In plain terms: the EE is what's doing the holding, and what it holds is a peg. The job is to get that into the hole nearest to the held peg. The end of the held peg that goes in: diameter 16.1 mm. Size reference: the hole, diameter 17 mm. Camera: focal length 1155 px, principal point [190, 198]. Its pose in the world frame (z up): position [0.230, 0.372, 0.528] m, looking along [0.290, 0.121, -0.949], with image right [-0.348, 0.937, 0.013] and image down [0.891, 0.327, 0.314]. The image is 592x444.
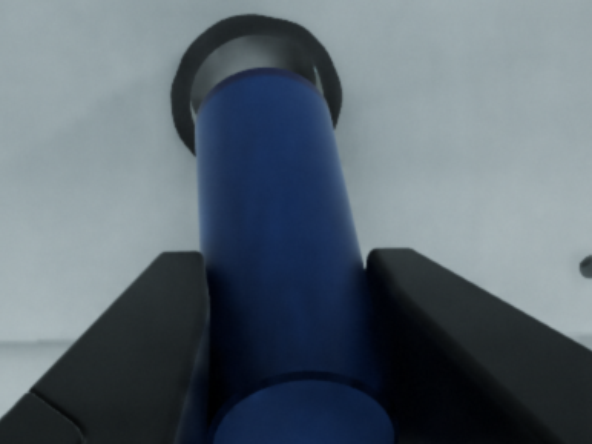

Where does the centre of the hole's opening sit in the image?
[256, 101]
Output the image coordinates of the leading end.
[262, 124]
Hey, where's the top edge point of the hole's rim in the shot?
[258, 34]
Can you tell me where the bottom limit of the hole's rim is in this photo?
[255, 165]
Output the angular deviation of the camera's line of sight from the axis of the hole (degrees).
14
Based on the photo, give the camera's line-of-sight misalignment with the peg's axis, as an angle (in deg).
32
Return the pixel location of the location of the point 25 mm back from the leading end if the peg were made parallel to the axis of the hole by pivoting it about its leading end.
[281, 189]
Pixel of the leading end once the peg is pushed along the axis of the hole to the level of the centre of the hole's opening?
[255, 100]
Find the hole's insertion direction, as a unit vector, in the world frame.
[0.00, 0.00, -1.00]
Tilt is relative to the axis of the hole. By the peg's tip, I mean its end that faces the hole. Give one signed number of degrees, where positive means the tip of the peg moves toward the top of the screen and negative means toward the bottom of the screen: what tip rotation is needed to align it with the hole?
-17
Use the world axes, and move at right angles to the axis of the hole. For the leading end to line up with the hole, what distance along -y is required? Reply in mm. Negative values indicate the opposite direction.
-0.2
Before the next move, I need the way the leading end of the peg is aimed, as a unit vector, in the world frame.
[-0.27, -0.11, -0.96]
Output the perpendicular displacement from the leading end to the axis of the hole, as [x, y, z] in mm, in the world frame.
[0.0, 0.2, 0.0]
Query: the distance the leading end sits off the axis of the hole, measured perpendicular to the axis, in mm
0.2
